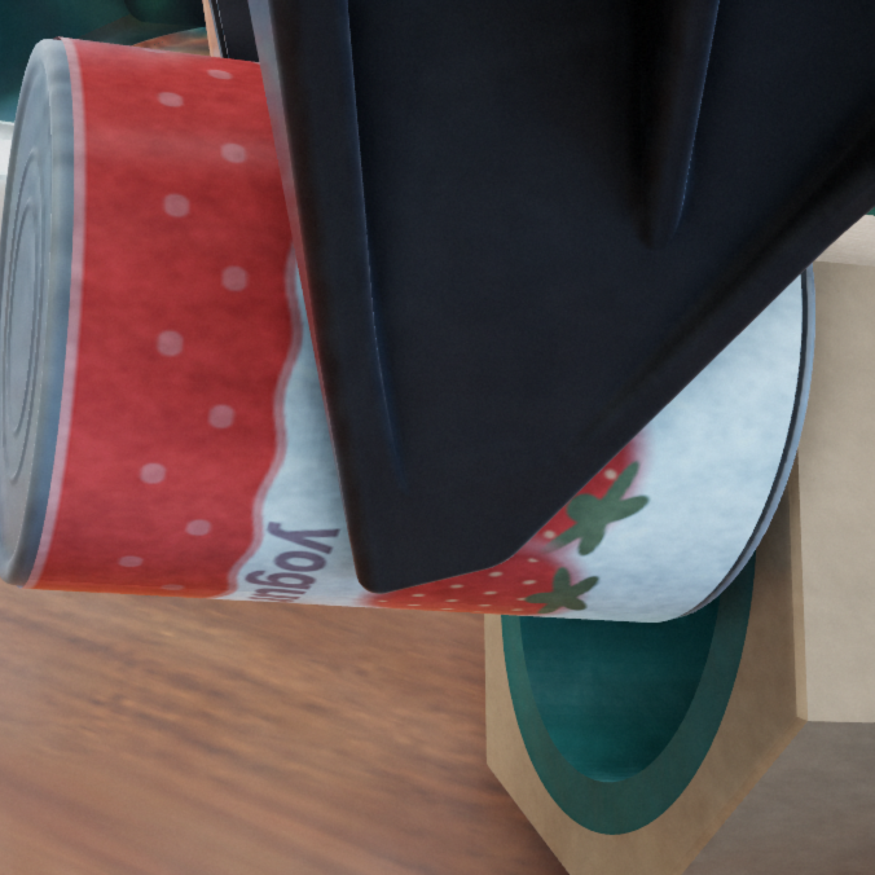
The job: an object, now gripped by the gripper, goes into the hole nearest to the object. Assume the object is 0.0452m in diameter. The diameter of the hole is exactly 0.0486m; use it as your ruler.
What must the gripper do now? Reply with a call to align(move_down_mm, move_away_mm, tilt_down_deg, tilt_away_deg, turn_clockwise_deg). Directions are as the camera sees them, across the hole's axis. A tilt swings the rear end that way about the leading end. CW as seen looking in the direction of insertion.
align(18.0, 24.7, 1, 0, 0)
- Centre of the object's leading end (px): [681, 378]
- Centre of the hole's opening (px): [608, 556]
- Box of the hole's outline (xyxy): [518, 327, 725, 782]
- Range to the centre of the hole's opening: 19.2 cm
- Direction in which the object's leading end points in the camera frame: [0.97, 0.05, 0.22]
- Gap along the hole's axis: 6 mm
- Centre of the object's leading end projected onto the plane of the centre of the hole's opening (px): [743, 383]
